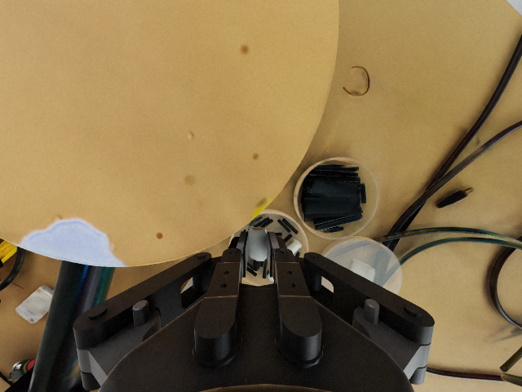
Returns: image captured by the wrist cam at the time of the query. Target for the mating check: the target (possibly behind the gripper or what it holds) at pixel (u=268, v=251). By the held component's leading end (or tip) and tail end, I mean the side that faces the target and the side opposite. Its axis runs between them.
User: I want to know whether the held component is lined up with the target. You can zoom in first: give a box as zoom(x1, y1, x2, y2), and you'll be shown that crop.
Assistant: zoom(170, 120, 370, 320)
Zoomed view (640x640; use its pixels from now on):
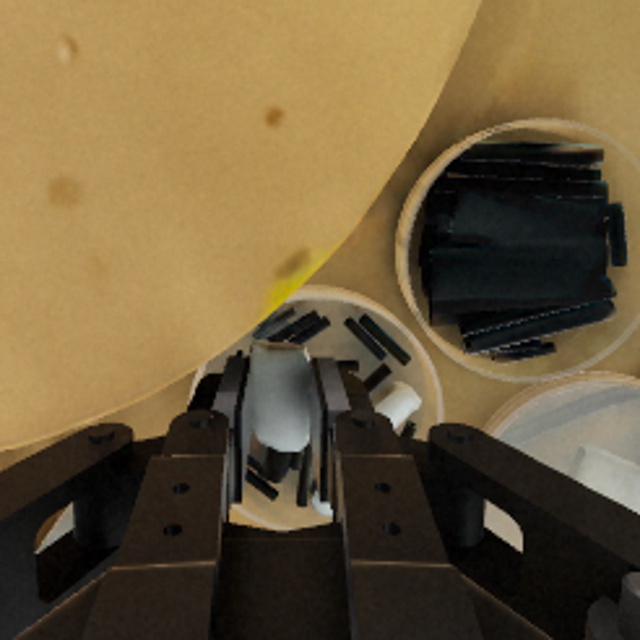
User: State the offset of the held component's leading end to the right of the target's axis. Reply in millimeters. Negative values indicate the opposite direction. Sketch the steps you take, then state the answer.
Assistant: Leading end at (280,390), target at (316,419)
Gap along the axis ≈ 28.2 mm
Pushed straight in, it lands at (280,355)
Its miss has a component of 30.9 px to the left
Scale that way ≈ 2.84 px/mm
Offset = 30.9 / 2.84 = 10.9 mm
Answer: -10.9
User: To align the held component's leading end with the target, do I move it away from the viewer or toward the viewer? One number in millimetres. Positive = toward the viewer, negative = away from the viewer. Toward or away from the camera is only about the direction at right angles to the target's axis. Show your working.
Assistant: Leading end at (280,390), target at (316,419)
Gap along the axis ≈ 28.2 mm
Pushed straight in, it lands at (280,355)
Its miss has a component of 66.8 px toward the viewer
Scale that way ≈ 2.7 px/mm
Offset = 66.8 / 2.7 = 24.7 mm
Answer: -24.7
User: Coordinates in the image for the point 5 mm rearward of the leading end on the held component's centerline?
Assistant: (280,397)
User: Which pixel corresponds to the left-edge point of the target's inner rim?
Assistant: (192,429)
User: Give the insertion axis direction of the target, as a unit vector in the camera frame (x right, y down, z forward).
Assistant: [-0.02, -0.15, 0.99]
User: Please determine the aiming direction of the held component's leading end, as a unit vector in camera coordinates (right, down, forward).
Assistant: [-0.02, -0.15, 0.99]
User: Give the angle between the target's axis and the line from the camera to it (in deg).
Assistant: 28°
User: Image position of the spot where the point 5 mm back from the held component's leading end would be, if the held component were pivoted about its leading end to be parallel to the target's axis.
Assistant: (280,398)
